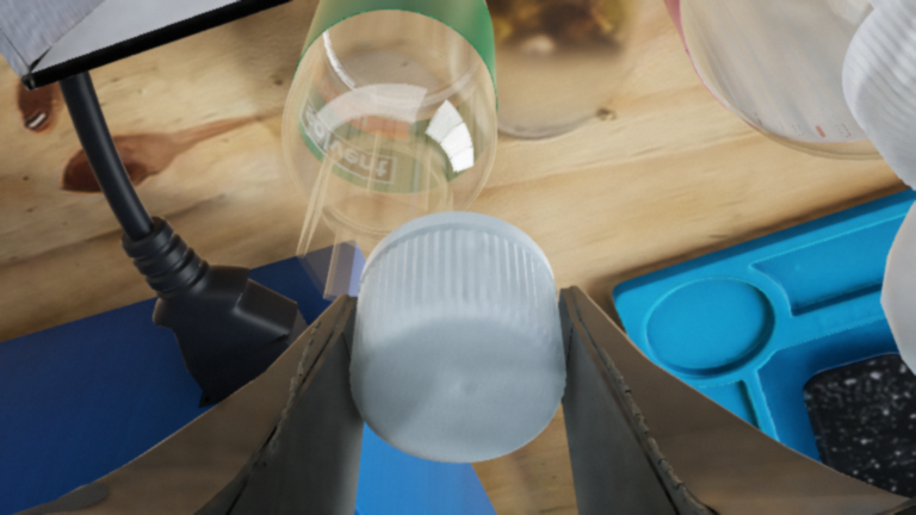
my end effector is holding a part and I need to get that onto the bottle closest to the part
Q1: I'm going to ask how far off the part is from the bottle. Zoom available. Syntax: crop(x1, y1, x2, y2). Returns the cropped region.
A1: crop(240, 5, 750, 515)
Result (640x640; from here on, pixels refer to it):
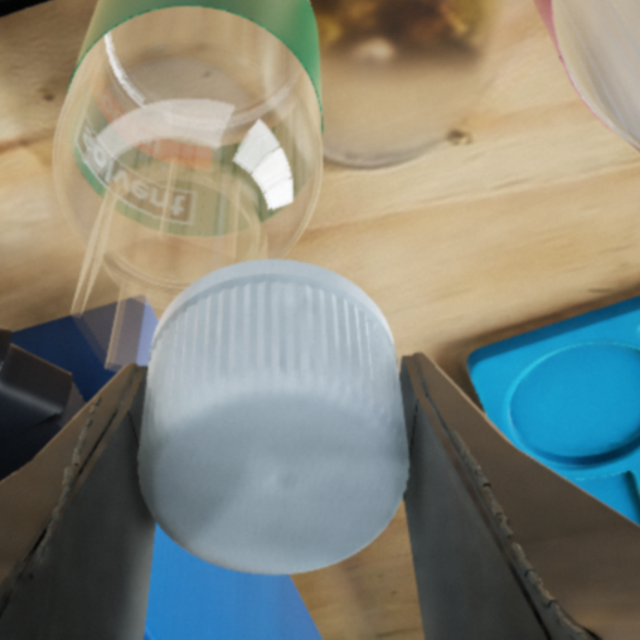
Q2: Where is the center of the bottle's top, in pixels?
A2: (166, 315)
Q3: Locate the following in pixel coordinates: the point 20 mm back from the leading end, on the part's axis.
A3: (273, 466)
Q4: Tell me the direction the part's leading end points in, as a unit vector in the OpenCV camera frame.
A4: [0.00, -0.58, 0.82]
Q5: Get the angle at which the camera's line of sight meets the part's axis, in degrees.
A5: 38 degrees
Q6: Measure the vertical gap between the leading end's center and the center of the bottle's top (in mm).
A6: 10.0 mm
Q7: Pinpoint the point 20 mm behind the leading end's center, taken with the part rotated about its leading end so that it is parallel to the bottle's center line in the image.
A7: (272, 470)
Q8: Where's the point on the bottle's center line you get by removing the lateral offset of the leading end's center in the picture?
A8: (161, 361)
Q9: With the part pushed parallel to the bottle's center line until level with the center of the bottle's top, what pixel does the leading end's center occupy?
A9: (272, 315)
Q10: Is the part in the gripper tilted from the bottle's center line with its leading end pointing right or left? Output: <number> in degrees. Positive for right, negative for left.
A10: 0
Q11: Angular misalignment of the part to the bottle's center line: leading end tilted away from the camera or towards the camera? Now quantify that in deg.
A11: Away, 1 degree
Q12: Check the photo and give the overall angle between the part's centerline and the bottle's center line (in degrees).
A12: 1 degree
